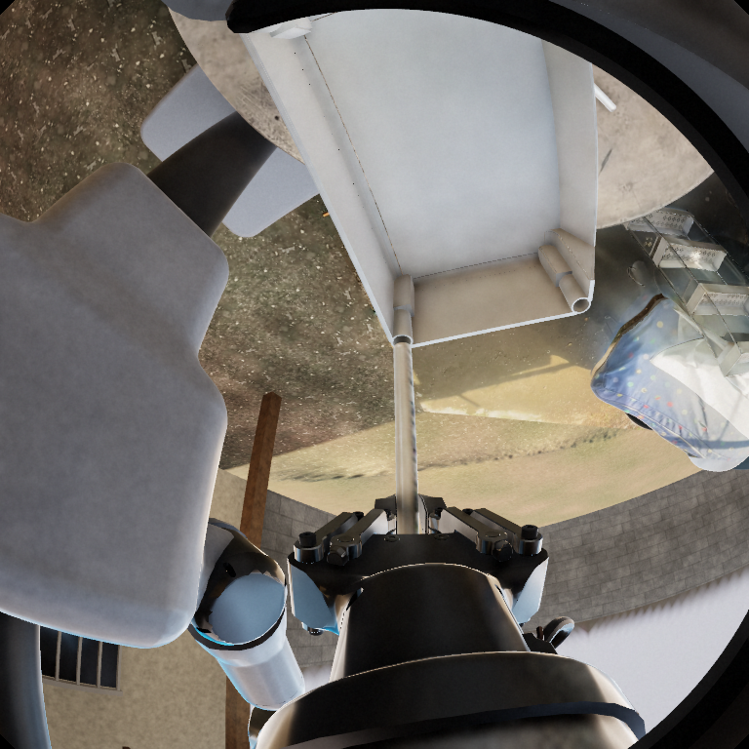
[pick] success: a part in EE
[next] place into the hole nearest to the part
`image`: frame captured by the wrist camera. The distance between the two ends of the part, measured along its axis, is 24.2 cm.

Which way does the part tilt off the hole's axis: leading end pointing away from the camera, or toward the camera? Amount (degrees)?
toward, 4°
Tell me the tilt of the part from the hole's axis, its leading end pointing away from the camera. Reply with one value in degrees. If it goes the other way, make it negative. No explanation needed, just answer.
-4
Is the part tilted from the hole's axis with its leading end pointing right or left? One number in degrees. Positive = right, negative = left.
1
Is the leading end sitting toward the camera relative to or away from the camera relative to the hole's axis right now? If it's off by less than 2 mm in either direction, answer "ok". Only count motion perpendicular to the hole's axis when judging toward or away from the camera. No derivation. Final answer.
toward
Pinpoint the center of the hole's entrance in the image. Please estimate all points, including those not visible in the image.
[401, 342]
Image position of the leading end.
[402, 347]
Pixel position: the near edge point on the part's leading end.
[402, 342]
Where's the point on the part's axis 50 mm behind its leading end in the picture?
[404, 402]
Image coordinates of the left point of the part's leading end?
[393, 348]
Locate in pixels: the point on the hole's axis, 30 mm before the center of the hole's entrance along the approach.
[403, 371]
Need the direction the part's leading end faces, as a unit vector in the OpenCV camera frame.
[0.01, -0.83, 0.55]
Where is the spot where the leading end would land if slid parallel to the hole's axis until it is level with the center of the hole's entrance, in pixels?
[401, 338]
